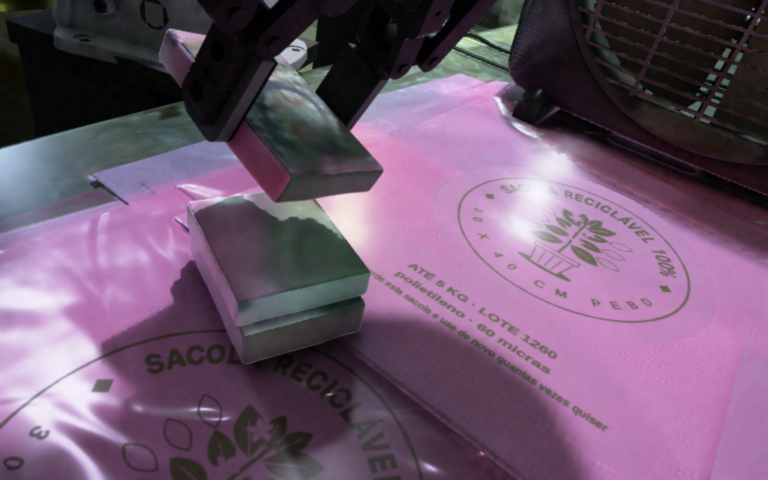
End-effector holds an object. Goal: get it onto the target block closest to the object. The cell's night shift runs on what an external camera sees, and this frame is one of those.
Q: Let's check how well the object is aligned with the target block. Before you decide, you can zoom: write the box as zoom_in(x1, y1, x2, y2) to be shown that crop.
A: zoom_in(0, 30, 450, 480)
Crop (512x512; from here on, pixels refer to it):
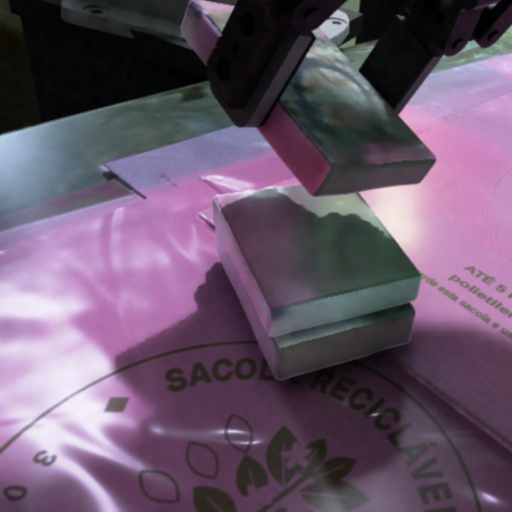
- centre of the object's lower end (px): (304, 113)
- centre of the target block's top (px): (315, 232)
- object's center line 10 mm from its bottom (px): (316, 90)
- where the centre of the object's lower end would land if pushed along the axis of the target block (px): (296, 220)
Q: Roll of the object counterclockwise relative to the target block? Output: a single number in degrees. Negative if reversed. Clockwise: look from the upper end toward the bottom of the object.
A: +17
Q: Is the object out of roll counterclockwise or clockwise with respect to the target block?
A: counterclockwise
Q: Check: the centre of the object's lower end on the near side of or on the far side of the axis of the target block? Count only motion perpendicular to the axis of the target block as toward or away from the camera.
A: far side
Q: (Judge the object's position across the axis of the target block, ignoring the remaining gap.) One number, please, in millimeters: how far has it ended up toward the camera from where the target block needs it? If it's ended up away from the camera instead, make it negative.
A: -7.5 mm
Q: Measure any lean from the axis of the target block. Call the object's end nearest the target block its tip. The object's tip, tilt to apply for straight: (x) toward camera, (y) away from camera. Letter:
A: x
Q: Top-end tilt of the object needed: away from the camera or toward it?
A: The top end needs tilting 3° away from the camera.
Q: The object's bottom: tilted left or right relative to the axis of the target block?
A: left
